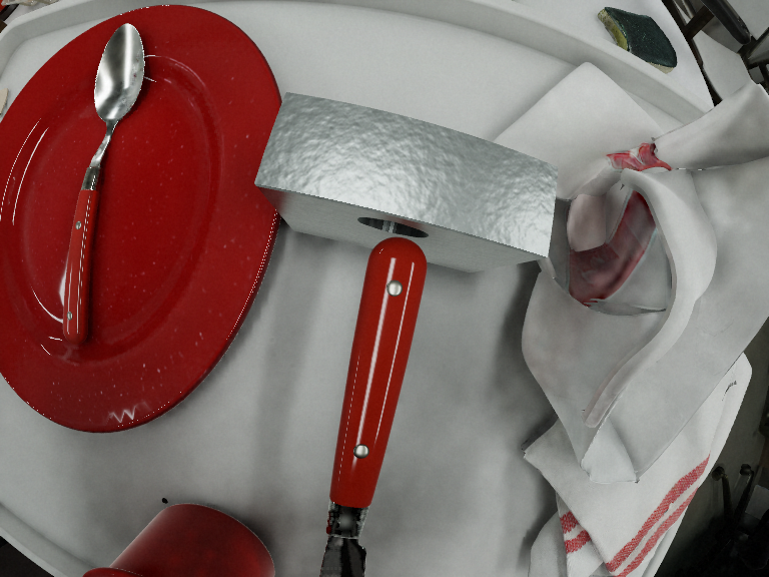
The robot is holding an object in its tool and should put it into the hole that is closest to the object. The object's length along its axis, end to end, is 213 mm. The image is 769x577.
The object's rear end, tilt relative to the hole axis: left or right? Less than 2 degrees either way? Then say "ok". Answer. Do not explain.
ok
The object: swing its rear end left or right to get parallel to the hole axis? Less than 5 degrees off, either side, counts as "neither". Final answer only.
neither
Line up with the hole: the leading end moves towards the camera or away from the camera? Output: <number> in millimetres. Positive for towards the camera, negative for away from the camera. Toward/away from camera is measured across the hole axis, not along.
0
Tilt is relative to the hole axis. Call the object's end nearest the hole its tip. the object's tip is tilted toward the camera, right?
no
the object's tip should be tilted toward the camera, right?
yes
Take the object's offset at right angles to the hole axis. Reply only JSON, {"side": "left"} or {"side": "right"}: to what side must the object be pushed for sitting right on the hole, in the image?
{"side": "left"}
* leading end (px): (403, 238)
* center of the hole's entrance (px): (392, 227)
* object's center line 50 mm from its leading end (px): (371, 395)
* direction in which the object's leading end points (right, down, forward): [0.20, -0.97, 0.11]
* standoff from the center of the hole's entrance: 3 mm
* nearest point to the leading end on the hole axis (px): (391, 235)
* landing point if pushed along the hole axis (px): (404, 230)
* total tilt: 4 degrees
